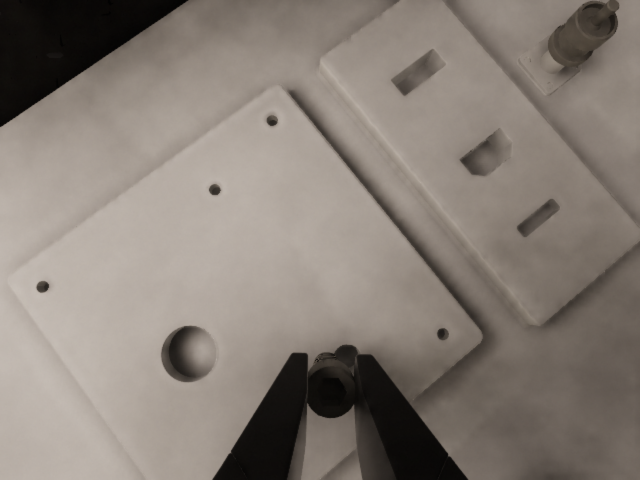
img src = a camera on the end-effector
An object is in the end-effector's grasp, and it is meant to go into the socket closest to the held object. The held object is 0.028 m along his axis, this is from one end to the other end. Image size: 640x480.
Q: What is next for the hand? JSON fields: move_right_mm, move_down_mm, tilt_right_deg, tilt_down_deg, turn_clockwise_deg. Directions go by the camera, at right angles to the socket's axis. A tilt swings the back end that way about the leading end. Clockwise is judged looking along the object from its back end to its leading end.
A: {"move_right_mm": 6.9, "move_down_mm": -1.3, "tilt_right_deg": 0, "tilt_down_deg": -4, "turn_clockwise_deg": 0}
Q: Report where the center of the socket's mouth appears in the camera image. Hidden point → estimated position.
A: (347, 359)
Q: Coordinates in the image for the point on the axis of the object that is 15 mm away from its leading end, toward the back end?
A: (328, 377)
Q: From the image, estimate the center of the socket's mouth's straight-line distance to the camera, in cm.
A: 14.2 cm
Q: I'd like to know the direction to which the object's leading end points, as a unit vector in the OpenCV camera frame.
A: [-0.03, 0.05, 1.00]
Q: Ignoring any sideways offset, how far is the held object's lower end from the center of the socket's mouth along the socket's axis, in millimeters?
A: Can't tell exactly from nearly end-on: roughly 1 to 16 mm. A look from the side would settle it.
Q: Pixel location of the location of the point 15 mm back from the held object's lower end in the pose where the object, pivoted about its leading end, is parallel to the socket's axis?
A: (328, 373)
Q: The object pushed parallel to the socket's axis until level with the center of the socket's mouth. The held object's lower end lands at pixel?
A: (325, 363)
